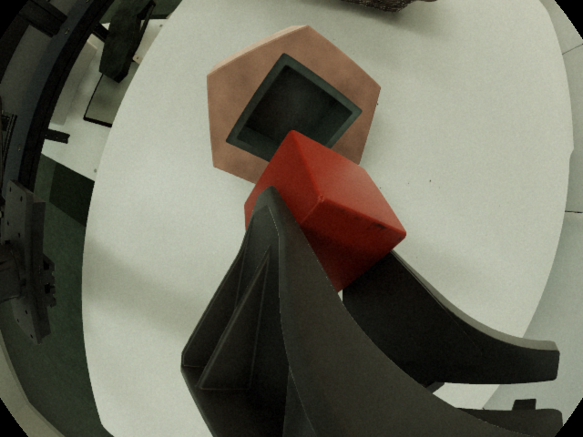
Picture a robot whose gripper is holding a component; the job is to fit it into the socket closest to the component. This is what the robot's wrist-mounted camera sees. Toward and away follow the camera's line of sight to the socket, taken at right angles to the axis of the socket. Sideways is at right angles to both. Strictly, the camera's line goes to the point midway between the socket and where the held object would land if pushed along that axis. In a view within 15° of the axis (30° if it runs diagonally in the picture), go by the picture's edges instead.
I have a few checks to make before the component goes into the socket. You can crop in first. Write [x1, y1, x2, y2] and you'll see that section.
[170, 0, 470, 300]
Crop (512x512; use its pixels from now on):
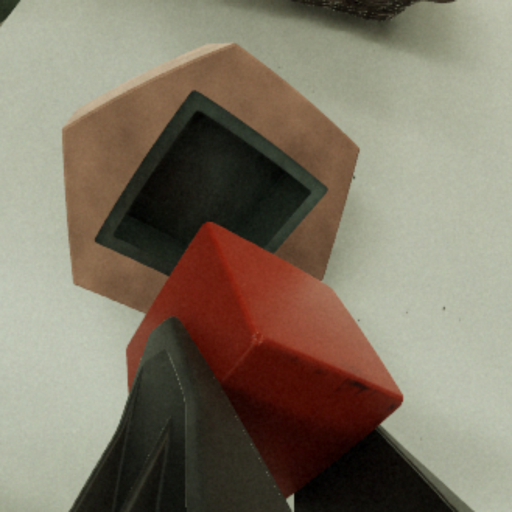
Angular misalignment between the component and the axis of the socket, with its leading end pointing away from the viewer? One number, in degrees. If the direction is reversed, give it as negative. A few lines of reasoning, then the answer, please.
If it were straight, the component would be seen about 40° from end-on
It's seen about 40° from end-on
Its tail end leans 40 - 40 = 0°
=> 0
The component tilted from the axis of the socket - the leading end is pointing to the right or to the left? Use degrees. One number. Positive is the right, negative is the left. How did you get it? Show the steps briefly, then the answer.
Leading end at (229, 316)
50 mm back along its center line: (275, 445)
If it were straight, that would be at (276, 445)
The difference has a component of 1.0 px to the left
At about 4.23 px/mm, that's 1.0 / 4.23 = 0.2 mm
Its tail end leans asin(0.2 / 50) = 0° that way
=> 0
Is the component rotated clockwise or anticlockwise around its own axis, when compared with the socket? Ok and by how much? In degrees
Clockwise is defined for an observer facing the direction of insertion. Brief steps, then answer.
Across its leading end, its midline runs from (189, 368) to (276, 254)
Matched to the socket, that would run from (185, 367) to (280, 257)
So it's rolled about 4° anticlockwise
=> anticlockwise, 4°
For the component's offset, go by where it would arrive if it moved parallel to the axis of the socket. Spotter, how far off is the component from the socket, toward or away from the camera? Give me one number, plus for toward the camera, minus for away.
-22.5 mm
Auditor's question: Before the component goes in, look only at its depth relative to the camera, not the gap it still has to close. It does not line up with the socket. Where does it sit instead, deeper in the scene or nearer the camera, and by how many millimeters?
Deeper in the scene, 22.5 mm
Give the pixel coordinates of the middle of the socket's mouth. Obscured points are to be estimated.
(214, 210)
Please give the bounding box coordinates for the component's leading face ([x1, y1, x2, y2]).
[124, 217, 332, 386]
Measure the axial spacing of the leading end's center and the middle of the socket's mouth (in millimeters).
29.0 mm
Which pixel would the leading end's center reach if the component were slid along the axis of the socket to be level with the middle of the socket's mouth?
(212, 269)
